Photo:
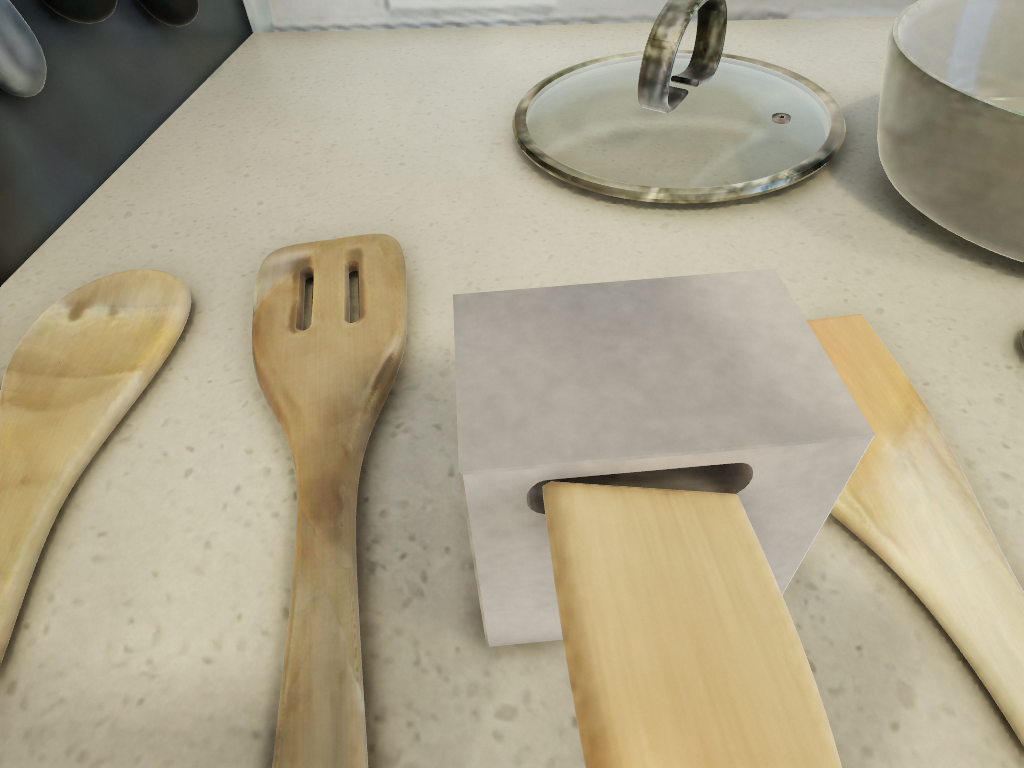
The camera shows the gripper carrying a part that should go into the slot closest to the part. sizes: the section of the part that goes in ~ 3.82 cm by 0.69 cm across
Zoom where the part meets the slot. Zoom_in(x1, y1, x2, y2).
zoom_in(370, 278, 860, 768)
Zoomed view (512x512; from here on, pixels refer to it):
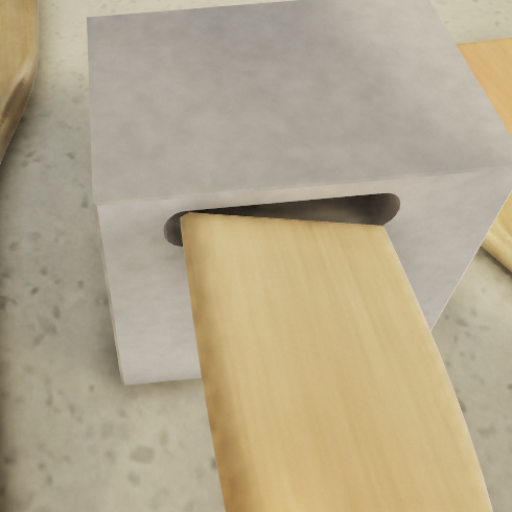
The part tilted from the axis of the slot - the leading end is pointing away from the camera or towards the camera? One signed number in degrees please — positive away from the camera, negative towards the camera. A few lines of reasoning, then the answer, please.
If it were straight, the part would be seen about 58° from end-on
It's seen about 49° from end-on
Its tail end leans 58 - 49 = 9° towards the camera, so its leading end points away from the camera
Answer: 9
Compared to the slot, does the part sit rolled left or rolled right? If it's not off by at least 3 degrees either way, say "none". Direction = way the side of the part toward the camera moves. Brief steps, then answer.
Across its leading end, its midline runs from [180, 216] to [381, 230]
Matched to the slot, that would run from [178, 233] to [388, 214]
So it's rolled about 13° right
Answer: right
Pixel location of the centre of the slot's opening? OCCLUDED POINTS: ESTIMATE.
[281, 220]
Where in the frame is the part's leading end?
[283, 223]
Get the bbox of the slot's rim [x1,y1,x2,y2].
[163, 193, 399, 246]
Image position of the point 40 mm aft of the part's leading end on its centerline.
[355, 448]
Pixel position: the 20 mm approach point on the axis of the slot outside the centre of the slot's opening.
[309, 325]
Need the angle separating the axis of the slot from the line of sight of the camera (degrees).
57 degrees
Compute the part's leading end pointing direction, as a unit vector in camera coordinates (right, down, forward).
[-0.08, -0.61, 0.79]
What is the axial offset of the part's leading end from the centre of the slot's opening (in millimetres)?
0.7 mm
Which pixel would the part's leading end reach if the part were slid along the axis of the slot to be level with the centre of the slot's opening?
[282, 220]
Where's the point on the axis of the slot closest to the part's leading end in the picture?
[282, 223]
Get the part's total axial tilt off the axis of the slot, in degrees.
9 degrees
